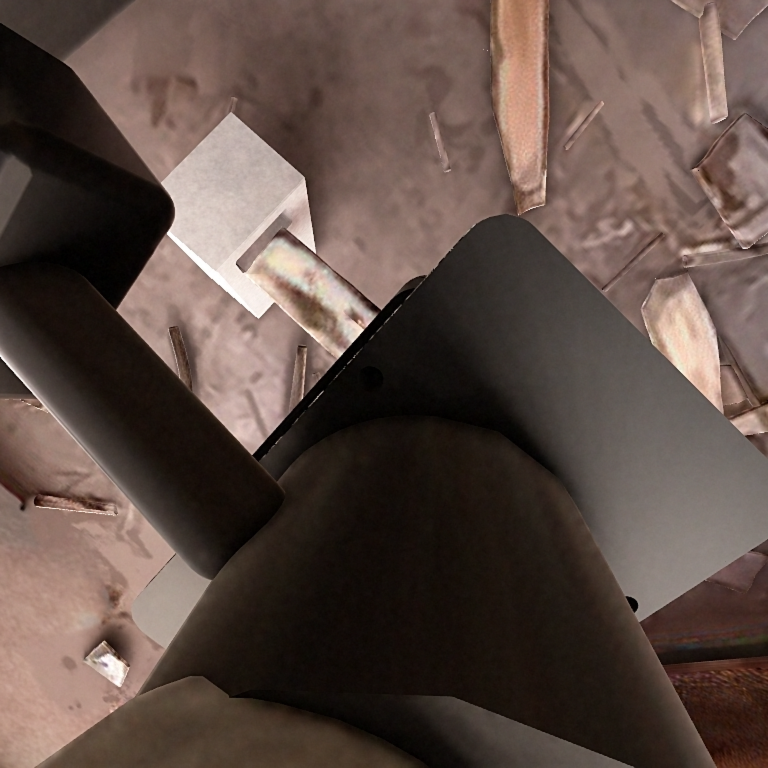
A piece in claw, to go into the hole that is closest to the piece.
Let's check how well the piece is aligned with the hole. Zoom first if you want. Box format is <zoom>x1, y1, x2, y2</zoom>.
<zoom>150, 150, 390, 390</zoom>
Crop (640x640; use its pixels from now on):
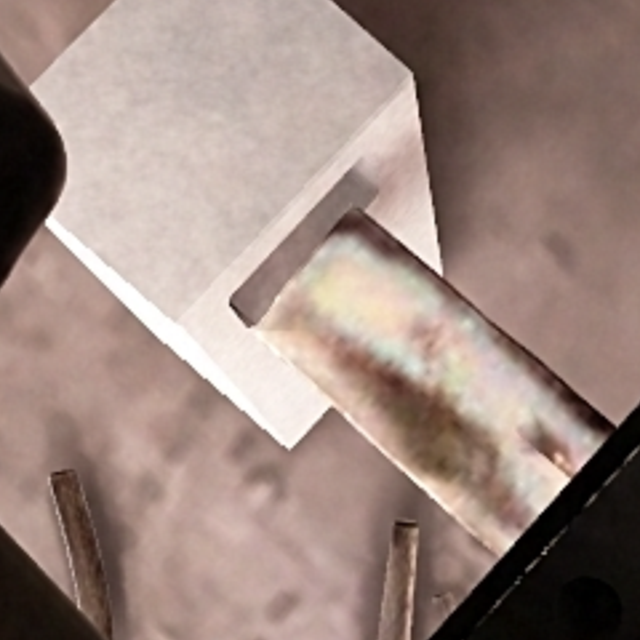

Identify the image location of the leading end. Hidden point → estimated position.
[304, 269]

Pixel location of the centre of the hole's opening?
[308, 243]

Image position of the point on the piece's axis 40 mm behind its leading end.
[534, 467]

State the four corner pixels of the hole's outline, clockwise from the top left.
[370, 145], [382, 191], [249, 333], [225, 300]

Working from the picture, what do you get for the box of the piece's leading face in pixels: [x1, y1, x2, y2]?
[247, 203, 359, 328]

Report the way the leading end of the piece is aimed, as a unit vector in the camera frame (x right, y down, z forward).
[-0.76, -0.65, -0.09]

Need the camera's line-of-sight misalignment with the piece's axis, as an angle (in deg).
74°

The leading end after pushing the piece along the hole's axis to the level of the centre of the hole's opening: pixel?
[293, 259]

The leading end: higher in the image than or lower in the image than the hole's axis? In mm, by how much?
lower, 3.0 mm

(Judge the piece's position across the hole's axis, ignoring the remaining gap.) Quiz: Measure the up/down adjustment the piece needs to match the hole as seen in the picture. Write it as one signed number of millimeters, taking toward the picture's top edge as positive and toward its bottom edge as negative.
+3.0 mm

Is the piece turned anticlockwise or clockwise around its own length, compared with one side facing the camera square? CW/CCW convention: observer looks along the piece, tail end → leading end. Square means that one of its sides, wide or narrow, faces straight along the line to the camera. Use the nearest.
clockwise

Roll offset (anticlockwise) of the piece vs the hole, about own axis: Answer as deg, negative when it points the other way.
4

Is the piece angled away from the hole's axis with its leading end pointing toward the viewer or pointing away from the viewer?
toward
